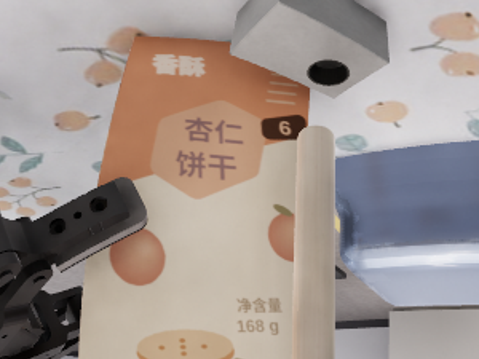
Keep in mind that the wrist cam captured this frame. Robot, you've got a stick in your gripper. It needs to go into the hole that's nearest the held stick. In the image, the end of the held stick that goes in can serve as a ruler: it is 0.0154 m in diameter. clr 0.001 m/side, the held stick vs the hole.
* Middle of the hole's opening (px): (328, 73)
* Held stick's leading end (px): (316, 132)
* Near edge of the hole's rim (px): (328, 60)
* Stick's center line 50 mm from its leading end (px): (314, 227)
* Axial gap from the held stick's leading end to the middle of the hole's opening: 37.0 mm
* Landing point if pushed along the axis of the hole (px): (318, 73)

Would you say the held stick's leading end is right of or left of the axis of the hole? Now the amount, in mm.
Left, 4.3 mm

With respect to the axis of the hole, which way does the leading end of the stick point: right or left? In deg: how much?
Left, 1 degree

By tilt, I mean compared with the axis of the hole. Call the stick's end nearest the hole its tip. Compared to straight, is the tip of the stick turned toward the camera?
No

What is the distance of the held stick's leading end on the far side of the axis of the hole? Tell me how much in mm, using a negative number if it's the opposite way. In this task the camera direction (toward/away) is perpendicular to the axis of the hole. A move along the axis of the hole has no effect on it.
0.1
